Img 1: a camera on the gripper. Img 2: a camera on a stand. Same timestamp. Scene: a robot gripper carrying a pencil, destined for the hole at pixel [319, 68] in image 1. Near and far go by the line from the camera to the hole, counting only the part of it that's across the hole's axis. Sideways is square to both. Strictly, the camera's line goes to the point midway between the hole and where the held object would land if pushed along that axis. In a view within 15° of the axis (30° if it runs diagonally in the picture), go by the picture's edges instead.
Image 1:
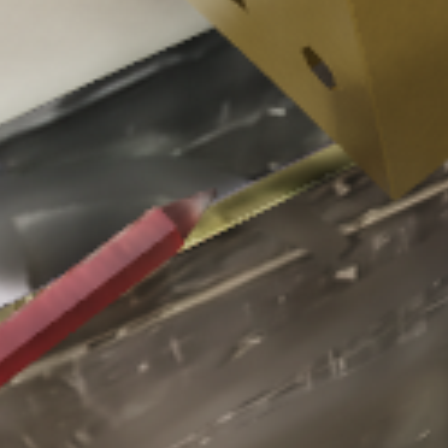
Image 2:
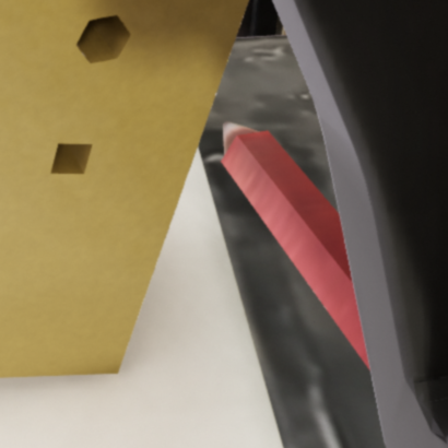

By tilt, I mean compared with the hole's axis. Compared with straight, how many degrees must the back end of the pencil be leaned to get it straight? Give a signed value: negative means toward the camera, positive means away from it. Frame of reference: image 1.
+9°

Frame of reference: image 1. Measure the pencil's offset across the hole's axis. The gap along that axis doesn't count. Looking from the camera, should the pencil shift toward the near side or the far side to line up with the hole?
Near side

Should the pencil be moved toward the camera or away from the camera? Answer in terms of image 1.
toward the camera

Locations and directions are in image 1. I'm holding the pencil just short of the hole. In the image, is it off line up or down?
down
